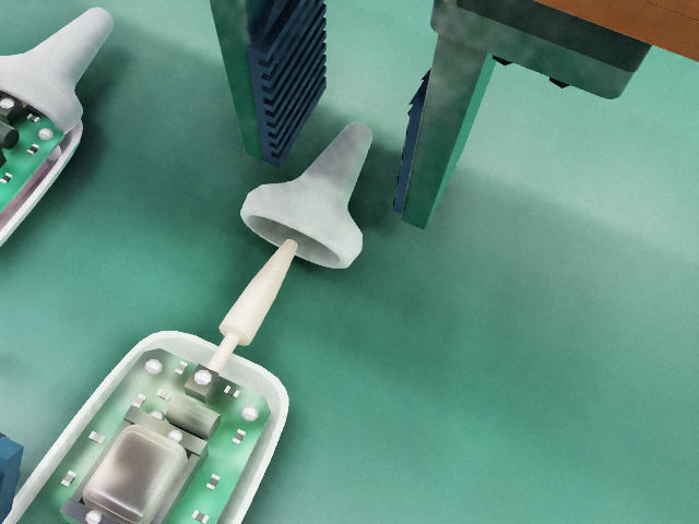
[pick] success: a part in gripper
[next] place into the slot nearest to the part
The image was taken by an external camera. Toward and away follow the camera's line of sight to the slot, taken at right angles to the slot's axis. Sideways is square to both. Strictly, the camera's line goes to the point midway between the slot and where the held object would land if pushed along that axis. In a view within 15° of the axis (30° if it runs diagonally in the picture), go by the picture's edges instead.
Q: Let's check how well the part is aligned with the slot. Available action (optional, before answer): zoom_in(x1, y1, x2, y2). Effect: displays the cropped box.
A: zoom_in(190, 160, 370, 340)
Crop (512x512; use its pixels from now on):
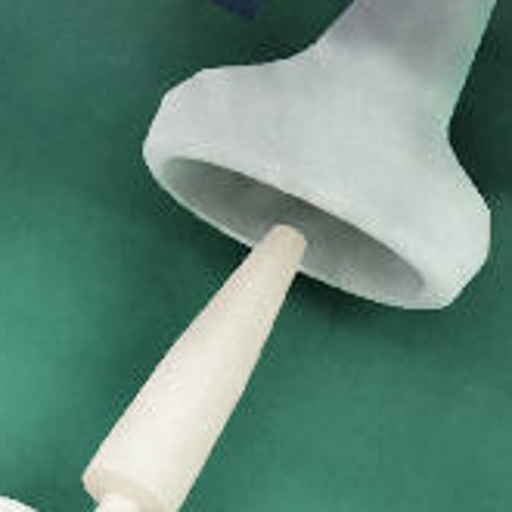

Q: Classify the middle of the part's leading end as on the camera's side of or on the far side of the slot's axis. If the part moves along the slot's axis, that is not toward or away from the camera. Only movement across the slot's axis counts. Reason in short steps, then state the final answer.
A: Leading end at [289, 237], slot at [293, 227]
Gap along the axis ≈ 1.4 mm
Pushed straight in, it lands at [298, 223]
Its miss has a component of 6.1 px towards the camera
Scale that way ≈ 6.42 px/mm
Offset = 6.1 / 6.42 = 1.0 mm
=> Camera's side

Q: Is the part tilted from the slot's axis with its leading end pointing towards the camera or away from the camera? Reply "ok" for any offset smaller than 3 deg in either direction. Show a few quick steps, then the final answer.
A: If it were straight, the part would be seen about 62° from end-on
It's seen about 58° from end-on
Its rear end leans 62 - 58 = 4° towards the camera, so its leading end points away from the camera
=> Away
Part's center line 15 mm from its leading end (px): [193, 392]
